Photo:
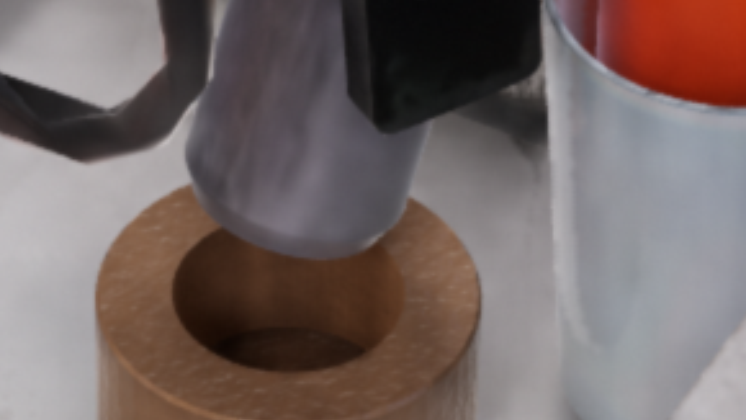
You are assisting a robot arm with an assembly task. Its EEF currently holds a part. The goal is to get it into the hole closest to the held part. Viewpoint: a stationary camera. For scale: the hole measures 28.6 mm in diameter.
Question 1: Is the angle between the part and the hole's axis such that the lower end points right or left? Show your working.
Lower end at [286, 203]
20 mm back along its center line: [329, 66]
If it were straight, that would be at [288, 79]
The difference has a component of 40.8 px right
At about 8.34 px/mm, that's 40.8 / 8.34 = 4.9 mm
Its upper end leans asin(4.9 / 20) = 14° that way, so its lower end points left
=> Left
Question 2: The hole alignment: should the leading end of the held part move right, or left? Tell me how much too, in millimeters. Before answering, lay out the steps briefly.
Lower end at [286, 203], hole at [288, 291]
Gap along the axis ≈ 10.6 mm
Pushed straight in, it lands at [285, 267]
Its miss has a component of 3.7 px left
Scale that way ≈ 8.16 px/mm
Offset = 3.7 / 8.16 = 0.5 mm
=> Right, 0.5 mm
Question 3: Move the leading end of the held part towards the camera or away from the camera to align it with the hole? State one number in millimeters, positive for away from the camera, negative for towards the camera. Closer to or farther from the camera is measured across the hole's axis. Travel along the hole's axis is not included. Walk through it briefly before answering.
Lower end at [286, 203], hole at [288, 291]
Gap along the axis ≈ 10.6 mm
Pushed straight in, it lands at [285, 267]
Its miss has a component of 24.0 px away from the camera
Scale that way ≈ 5.55 px/mm
Offset = 24.0 / 5.55 = 4.3 mm
=> -4.3
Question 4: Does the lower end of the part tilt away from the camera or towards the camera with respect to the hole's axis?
Towards
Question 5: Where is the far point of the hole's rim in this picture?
[289, 213]
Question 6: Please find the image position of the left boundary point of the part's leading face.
[187, 180]
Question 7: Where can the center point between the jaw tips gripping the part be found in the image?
[364, 31]
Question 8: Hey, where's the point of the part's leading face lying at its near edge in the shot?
[289, 258]
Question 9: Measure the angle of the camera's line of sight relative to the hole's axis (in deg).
47°
